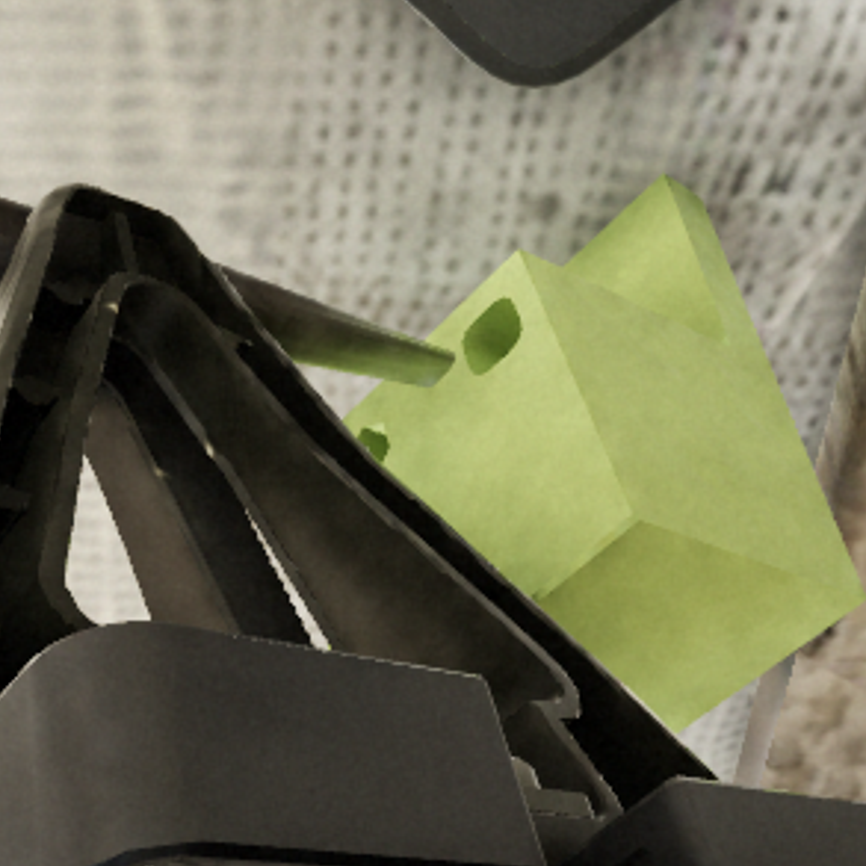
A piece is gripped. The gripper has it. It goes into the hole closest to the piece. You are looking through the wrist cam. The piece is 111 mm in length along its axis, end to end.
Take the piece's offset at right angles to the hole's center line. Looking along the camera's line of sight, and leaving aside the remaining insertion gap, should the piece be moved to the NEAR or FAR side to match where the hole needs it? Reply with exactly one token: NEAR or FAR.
NEAR
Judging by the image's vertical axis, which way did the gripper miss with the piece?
Down
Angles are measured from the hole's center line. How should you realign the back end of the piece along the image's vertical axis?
Tilt it up
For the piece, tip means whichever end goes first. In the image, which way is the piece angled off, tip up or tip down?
Tip up
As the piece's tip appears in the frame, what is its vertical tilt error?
Tip tilted up
